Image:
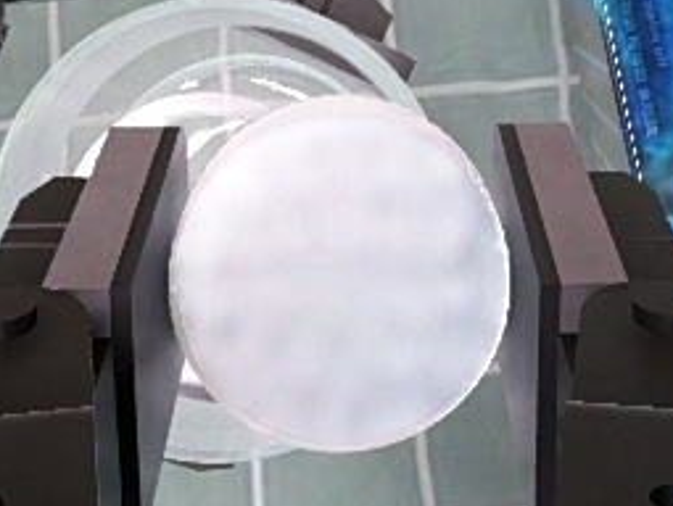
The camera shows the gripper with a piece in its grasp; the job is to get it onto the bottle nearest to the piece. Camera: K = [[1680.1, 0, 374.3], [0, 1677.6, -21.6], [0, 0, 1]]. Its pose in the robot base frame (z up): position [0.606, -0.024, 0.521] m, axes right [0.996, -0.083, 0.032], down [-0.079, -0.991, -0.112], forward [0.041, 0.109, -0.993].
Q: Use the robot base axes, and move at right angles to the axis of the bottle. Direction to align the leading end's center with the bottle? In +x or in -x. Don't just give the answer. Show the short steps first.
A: Move right ≈ -14.1 mm, along [1.00, -0.08, 0.00]
Move down in the image ≈ -0.7 mm, along [-0.08, -1.00, 0.00]
x: -14.1 × 1.0 + -0.7 × -0.08 = -14.0 mm
Answer: -x
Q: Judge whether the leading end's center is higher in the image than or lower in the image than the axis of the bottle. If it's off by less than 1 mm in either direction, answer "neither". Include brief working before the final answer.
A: Leading end at (339, 252), bottle at (195, 242)
Gap along the axis ≈ 6.3 mm
Pushed straight on, it lands at (339, 249)
Its miss has a component of 7.5 px down in the image
Scale that way ≈ 10.27 px/mm
Offset = 7.5 / 10.27 = 0.7 mm
Answer: neither
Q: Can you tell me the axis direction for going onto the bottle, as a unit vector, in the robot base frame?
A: [0.00, 0.00, -1.00]
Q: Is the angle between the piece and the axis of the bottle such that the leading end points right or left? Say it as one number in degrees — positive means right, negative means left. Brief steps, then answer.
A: Leading end at (339, 252)
10 mm back along its center line: (339, 277)
If it were straight, that would be at (341, 258)
The difference has a component of 1.2 px left
At about 11.27 px/mm, that's 1.2 / 11.27 = 0.1 mm
Its back end leans asin(0.1 / 10) = 1° that way, so its leading end points right
Answer: 1
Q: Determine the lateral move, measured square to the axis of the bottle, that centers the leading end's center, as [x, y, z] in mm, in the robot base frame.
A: [-14.0, 1.9, 0.0]
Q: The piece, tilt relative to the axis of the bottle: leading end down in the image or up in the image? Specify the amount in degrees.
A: up, 10°
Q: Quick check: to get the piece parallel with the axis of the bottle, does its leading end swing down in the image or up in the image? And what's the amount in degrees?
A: down, 10°
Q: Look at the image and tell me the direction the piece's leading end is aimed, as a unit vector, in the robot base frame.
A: [0.02, 0.17, -0.99]
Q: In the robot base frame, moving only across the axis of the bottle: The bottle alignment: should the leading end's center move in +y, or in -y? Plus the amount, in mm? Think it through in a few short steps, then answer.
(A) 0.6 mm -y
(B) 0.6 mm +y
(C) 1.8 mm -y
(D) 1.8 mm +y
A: Move right ≈ -14.1 mm, along [1.00, -0.08, 0.00]
Move down in the image ≈ -0.7 mm, along [-0.08, -1.00, 0.00]
y: -14.1 × -0.08 + -0.7 × -1.0 = 1.8 mm
Answer: D
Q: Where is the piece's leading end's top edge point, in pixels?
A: (340, 93)
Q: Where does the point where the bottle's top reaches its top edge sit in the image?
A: (196, 108)
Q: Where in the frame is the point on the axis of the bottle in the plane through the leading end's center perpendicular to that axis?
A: (190, 245)
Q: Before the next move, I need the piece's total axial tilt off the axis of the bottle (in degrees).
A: 10°
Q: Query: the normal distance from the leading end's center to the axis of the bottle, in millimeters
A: 14.1 mm
